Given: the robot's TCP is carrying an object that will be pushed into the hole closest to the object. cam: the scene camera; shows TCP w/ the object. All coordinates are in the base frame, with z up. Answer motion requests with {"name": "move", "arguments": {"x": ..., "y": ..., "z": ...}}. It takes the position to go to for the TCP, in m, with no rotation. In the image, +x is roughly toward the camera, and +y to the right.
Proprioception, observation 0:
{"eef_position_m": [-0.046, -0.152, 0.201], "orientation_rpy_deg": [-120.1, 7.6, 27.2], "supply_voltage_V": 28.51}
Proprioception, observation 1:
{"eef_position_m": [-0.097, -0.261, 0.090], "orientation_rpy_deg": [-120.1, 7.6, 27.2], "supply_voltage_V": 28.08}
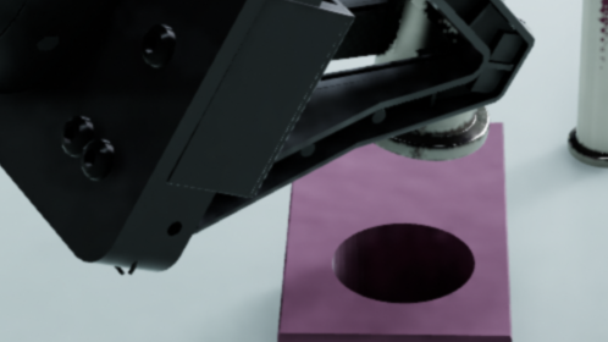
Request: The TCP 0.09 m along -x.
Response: {"name": "move", "arguments": {"x": -0.187, "y": -0.261, "z": 0.090}}
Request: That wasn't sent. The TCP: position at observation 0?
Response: [-0.046, -0.152, 0.201]
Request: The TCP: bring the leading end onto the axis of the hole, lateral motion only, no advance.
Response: {"name": "move", "arguments": {"x": -0.100, "y": -0.263, "z": 0.090}}
